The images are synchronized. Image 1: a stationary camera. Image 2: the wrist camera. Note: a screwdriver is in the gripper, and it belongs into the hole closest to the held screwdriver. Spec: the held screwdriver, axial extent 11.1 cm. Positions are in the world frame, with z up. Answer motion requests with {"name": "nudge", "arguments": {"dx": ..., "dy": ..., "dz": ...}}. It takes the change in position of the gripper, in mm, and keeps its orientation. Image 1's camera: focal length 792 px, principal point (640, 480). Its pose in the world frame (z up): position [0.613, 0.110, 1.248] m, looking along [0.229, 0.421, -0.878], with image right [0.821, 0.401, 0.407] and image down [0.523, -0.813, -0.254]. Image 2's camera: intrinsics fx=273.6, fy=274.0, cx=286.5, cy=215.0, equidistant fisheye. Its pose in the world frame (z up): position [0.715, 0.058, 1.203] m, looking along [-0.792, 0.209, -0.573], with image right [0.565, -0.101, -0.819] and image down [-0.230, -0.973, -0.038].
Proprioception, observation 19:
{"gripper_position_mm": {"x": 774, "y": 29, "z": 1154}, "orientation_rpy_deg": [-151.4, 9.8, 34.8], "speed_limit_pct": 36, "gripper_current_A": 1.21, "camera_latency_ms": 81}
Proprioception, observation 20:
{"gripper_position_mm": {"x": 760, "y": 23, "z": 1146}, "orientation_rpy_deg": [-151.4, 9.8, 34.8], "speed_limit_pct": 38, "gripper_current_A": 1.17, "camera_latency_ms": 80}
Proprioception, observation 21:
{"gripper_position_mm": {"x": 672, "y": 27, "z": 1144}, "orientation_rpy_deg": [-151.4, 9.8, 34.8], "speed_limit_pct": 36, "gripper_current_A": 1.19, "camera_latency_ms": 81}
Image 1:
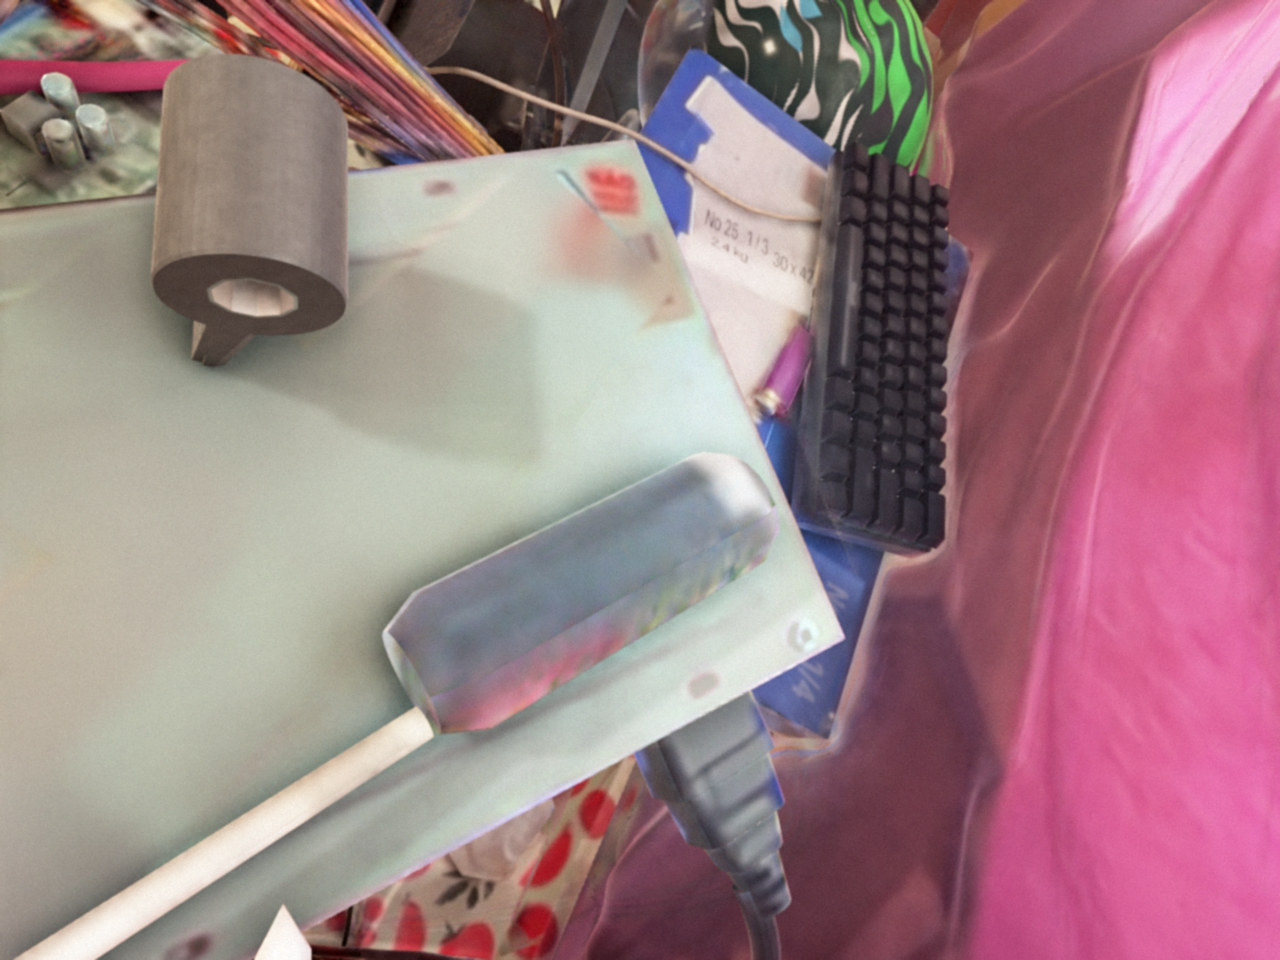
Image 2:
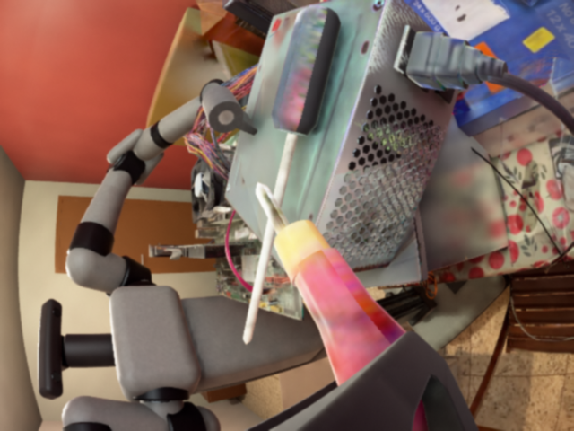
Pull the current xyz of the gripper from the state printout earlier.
{"x": 672, "y": 27, "z": 1144}
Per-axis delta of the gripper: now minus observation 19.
{"x": -102, "y": -2, "z": -10}
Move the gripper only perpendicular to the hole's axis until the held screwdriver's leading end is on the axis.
{"name": "nudge", "arguments": {"dx": -4, "dy": -2, "dz": -4}}
